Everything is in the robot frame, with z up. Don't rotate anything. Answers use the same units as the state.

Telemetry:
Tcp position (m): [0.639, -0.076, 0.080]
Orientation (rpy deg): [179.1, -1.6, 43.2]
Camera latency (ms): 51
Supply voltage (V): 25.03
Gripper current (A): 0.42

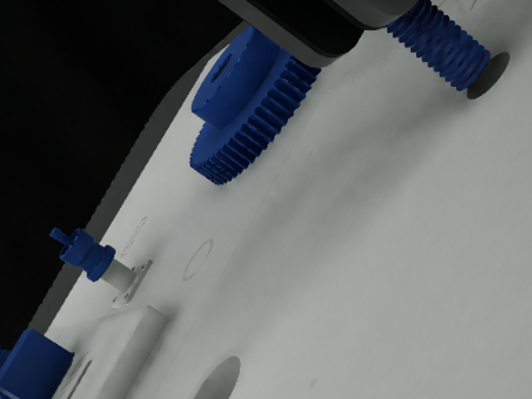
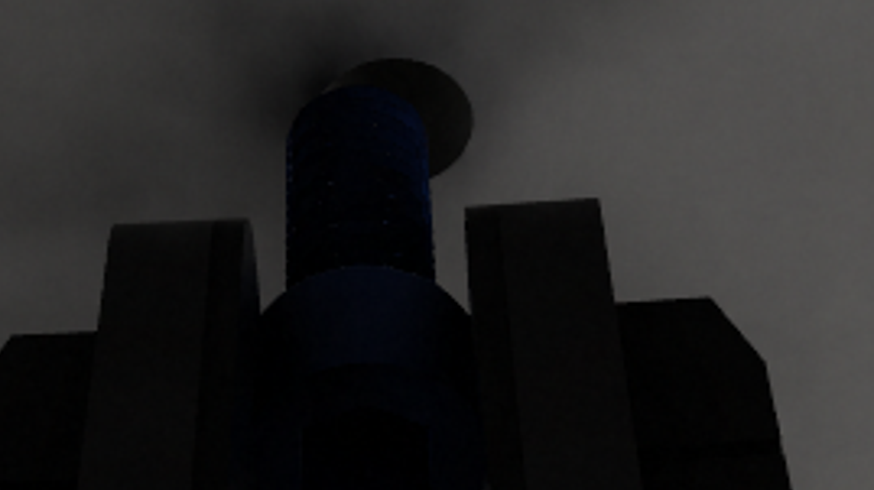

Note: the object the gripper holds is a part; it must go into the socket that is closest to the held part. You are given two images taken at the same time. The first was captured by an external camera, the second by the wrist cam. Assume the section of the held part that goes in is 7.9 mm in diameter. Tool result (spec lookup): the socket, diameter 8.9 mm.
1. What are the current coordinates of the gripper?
[0.639, -0.076, 0.080]
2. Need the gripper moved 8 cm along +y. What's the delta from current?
[0.000, 0.080, 0.000]
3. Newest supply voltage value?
25.03 V
